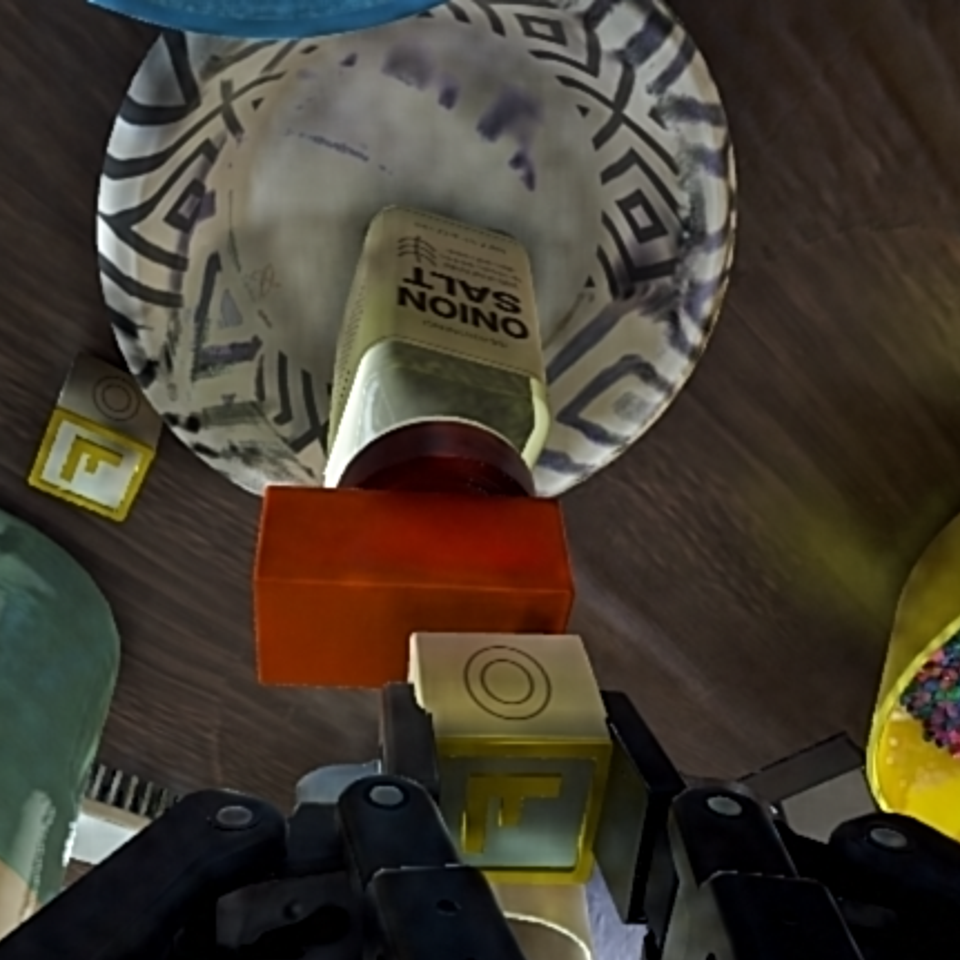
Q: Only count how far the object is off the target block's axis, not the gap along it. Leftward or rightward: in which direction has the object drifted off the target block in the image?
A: Rightward

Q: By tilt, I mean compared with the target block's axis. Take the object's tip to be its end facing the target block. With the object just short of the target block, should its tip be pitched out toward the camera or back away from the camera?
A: Out toward the camera

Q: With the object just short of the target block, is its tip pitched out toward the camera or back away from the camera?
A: Back away from the camera

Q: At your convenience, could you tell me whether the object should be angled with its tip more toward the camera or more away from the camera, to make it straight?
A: Toward

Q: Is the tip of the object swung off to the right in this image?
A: No.

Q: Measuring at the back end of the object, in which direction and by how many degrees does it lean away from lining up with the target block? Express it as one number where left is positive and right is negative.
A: -3°

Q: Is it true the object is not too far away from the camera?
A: Yes

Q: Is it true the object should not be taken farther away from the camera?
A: No

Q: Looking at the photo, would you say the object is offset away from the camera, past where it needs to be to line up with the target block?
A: No
